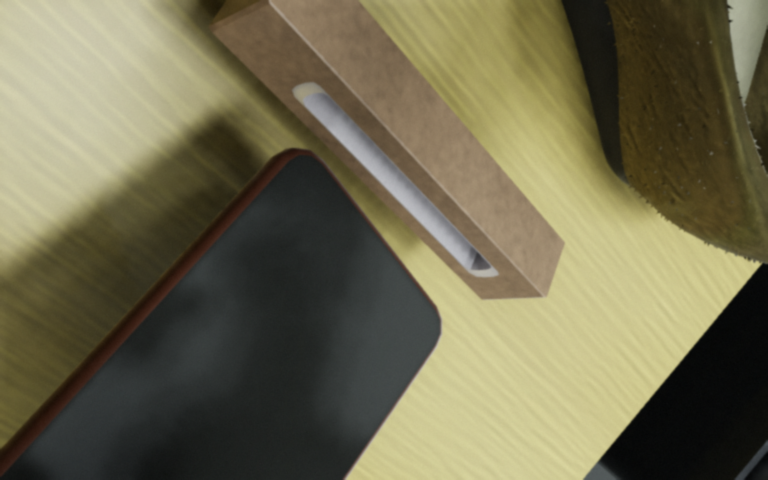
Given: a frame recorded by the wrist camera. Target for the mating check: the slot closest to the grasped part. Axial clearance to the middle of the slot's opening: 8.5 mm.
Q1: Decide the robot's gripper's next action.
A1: Swing the grasped part's tail end 12° right, pivoting on its leading end. Shift the grasped part 1.4 mm right and 14.0 mm towards the camera. Then slide it straight in.
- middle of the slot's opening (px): [403, 190]
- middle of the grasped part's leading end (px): [376, 235]
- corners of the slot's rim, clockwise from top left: [298, 98], [322, 90], [494, 269], [468, 270]
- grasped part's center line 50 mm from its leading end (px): [264, 376]
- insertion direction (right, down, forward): [0.37, -0.81, 0.46]
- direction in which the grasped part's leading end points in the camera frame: [0.55, -0.71, 0.44]
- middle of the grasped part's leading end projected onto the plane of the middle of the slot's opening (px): [387, 211]
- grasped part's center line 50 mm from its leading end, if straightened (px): [300, 397]
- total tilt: 12°
